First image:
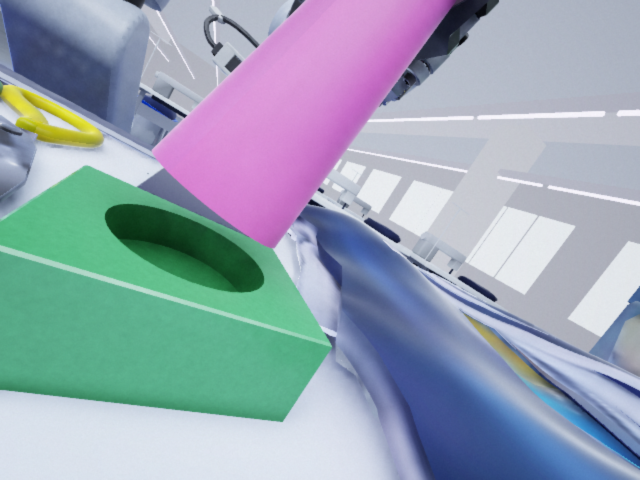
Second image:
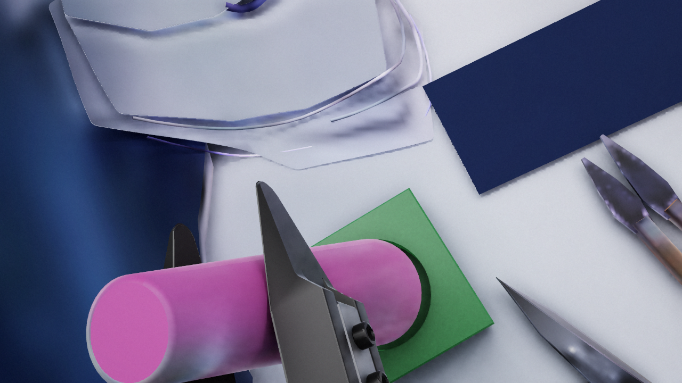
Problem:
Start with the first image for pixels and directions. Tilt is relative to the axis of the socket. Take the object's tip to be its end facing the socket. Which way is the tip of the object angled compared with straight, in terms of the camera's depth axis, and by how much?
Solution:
Toward the camera, 4°
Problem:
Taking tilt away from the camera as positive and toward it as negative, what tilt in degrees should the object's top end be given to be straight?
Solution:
-4°
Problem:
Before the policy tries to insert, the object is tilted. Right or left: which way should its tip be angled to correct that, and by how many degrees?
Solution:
Right, 11 degrees
